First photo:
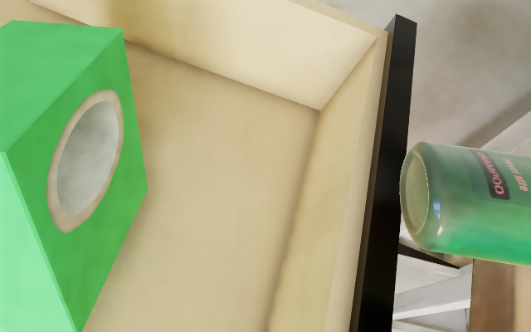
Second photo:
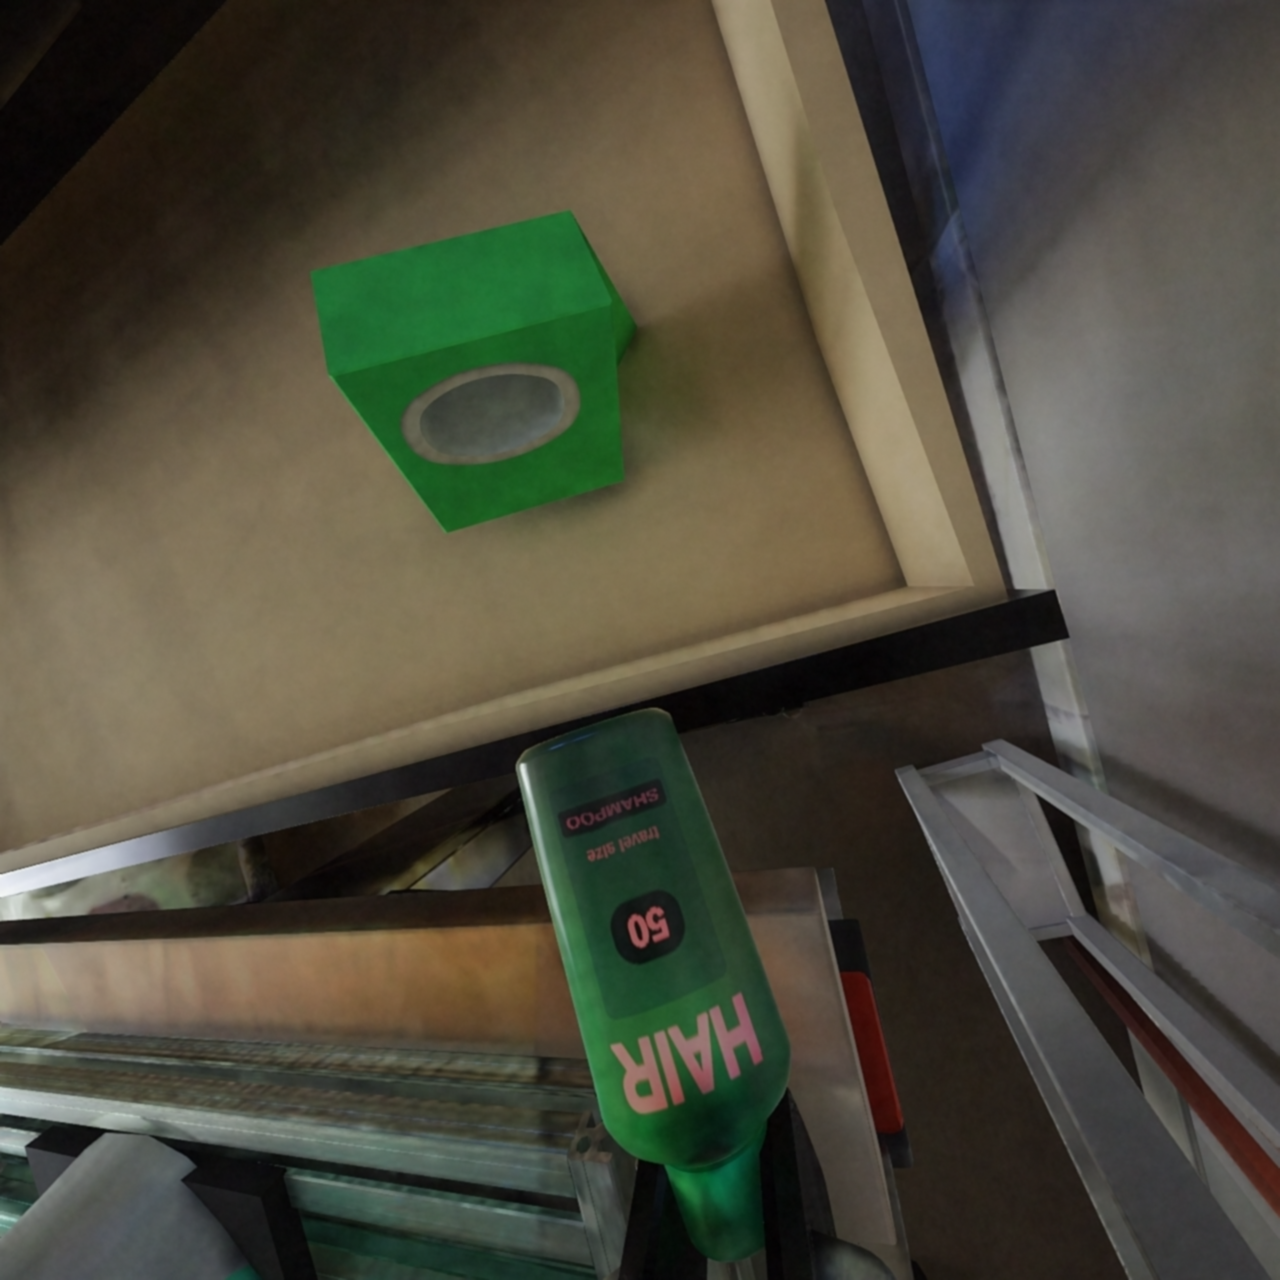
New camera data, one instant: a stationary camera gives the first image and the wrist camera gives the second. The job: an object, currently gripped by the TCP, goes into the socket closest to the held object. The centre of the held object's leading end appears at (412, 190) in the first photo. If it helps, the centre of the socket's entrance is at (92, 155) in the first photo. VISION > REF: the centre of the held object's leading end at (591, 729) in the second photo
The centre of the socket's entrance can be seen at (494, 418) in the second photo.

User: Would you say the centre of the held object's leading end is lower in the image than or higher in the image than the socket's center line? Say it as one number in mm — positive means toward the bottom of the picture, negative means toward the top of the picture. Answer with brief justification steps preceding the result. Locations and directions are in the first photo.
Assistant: Leading end at (412, 190), socket at (92, 155)
Gap along the axis ≈ 102.0 mm
Pushed straight in, it lands at (93, 163)
Its miss has a component of 7.7 px toward the bottom of the picture
Scale that way ≈ 3.12 px/mm
Offset = 7.7 / 3.12 = 2.5 mm
Answer: 2.5
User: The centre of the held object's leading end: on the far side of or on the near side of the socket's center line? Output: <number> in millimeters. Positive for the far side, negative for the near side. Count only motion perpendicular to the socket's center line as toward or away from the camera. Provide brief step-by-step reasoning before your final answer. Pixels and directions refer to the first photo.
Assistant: The first photo: leading end at (412, 190), socket at (92, 155)
The second photo: leading end at (591, 729), socket at (494, 418)
Let g be the gap along the axis, d the offset away from the first photo's camera, and s the offset downward in the first photo
s ≈ 2.5 mm
In the first photo it looks 93.8 mm out along the axis: 0.91 g + 0.41 d = 93.8
In the second photo it looks 0.0 mm across the axis (right is positive): 0.82 d - 0.58 s = 0.0
Solving: g = 102.3 mm, d = 1.8 mm
Answer: 1.8
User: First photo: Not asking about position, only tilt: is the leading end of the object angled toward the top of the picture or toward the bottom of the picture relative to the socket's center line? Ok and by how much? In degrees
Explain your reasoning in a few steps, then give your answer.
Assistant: Leading end at (412, 190)
30 mm back along its center line: (507, 204)
If it were straight, that would be at (510, 199)
The difference has a component of 5.8 px toward the bottom of the picture
At about 3.21 px/mm, that's 5.8 / 3.21 = 1.8 mm
Its rear end leans asin(1.8 / 30) = 3° that way, so its leading end points toward the top of the picture
Answer: 3° up
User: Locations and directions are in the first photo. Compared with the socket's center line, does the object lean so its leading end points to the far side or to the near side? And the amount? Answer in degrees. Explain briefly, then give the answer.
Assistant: If it were straight, the object would be seen about 107° from end-on
It's seen about 109° from end-on
Its rear end leans 109 - 107 = 2° to the far side, so its leading end points to the near side
Answer: 2° to the near side
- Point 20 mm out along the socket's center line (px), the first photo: (153, 160)
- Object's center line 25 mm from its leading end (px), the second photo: (621, 829)
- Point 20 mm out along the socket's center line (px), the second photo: (510, 468)
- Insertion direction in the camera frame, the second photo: [-0.33, -0.89, 0.31]
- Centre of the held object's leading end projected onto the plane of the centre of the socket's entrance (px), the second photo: (496, 425)
